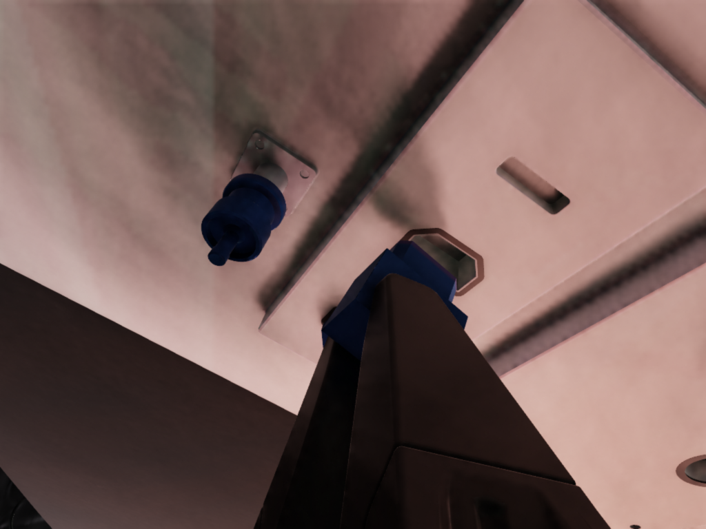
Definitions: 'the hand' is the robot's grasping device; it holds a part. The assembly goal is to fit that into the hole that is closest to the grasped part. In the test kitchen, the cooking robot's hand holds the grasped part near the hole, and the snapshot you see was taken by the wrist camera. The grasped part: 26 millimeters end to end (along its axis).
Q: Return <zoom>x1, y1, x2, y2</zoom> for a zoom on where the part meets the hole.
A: <zoom>330, 150, 530, 350</zoom>
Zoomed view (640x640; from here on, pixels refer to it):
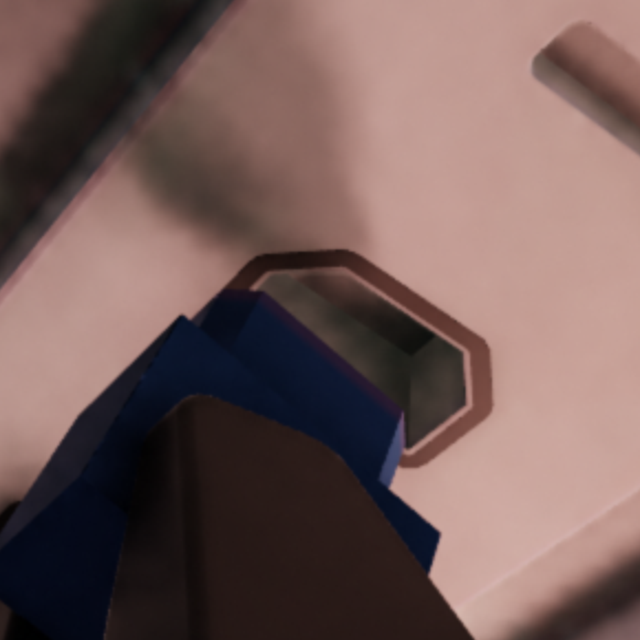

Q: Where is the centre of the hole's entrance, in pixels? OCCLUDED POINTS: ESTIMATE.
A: (357, 353)

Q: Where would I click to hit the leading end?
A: (296, 381)

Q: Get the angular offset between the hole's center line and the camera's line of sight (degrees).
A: 39°

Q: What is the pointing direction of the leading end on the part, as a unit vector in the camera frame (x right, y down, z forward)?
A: [0.39, -0.55, 0.74]

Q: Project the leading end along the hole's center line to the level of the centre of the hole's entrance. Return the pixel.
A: (307, 301)

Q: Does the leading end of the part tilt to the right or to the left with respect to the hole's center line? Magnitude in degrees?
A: Right, 11°

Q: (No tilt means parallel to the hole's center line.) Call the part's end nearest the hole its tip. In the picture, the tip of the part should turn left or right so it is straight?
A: left

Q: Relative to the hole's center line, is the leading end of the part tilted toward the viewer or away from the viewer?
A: Away

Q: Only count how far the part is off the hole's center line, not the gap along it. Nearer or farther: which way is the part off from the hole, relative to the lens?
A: Nearer

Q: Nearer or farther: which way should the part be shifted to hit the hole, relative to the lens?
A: Farther

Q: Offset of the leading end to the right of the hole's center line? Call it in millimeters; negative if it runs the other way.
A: -4.1

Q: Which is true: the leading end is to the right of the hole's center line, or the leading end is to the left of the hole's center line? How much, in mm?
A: Left, 4.1 mm

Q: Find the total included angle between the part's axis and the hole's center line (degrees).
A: 12°
